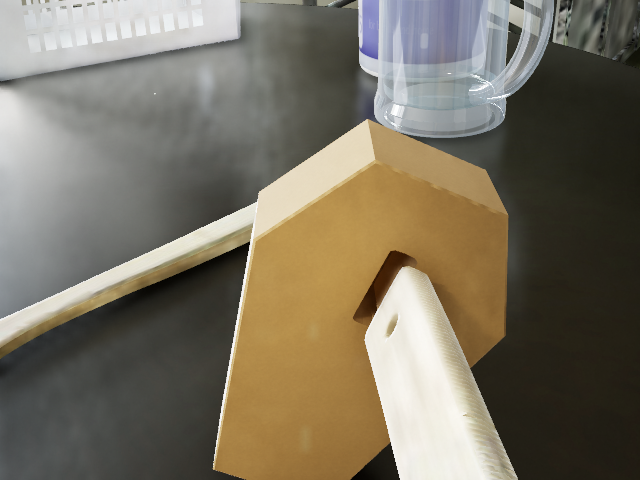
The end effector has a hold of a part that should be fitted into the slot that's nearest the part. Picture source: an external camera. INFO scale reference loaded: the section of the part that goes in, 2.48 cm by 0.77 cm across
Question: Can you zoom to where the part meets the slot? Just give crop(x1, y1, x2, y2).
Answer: crop(240, 130, 590, 480)
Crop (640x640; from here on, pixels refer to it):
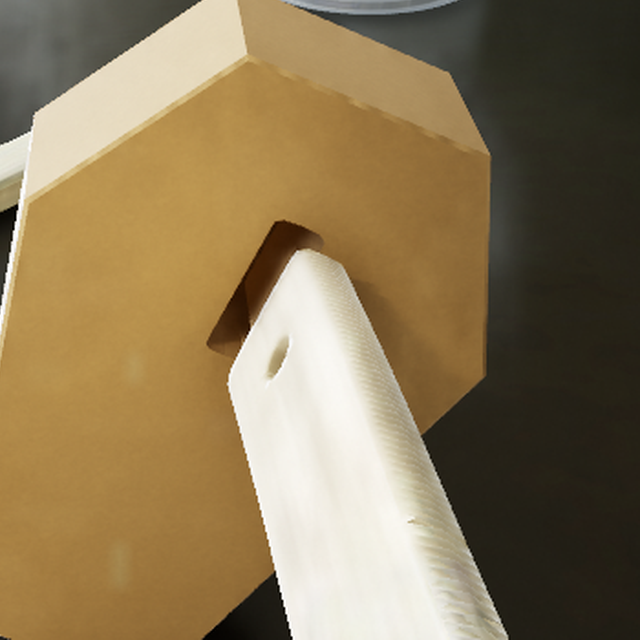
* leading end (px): (281, 318)
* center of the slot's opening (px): (264, 293)
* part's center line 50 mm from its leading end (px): (335, 493)
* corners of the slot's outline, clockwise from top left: (277, 216), (328, 236), (252, 365), (202, 347)
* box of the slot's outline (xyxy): [202, 216, 328, 365]
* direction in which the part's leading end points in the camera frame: [-0.03, -0.31, 0.95]
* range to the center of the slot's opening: 21.4 cm
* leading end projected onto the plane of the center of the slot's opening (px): (276, 288)
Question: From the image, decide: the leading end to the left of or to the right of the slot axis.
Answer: right
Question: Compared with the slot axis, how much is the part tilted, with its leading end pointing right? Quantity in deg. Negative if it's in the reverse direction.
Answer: -2.8
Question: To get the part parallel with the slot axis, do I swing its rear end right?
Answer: no
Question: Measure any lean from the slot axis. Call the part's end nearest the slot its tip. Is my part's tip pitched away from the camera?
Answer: Yes.
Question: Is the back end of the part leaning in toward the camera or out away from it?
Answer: toward
